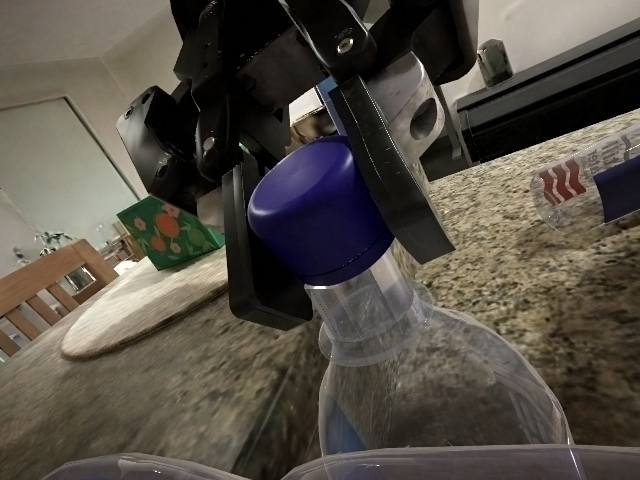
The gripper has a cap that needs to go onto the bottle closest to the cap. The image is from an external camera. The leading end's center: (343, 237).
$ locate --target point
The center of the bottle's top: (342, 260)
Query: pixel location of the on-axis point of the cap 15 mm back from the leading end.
(309, 192)
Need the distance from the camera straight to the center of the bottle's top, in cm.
8.9 cm
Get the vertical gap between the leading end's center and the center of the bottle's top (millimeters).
5.7 mm
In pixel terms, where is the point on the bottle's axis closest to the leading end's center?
(332, 241)
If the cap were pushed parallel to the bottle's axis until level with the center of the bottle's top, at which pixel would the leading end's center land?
(354, 256)
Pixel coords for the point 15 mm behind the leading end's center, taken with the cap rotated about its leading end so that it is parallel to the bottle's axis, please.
(314, 182)
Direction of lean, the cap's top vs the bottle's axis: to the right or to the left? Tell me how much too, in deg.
left, 8°
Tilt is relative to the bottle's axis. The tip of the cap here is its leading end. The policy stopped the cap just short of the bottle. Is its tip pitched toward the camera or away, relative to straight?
Its tip is pitched away from the camera.
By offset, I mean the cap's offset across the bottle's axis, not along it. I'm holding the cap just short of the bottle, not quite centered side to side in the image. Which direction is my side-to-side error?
Rightward.
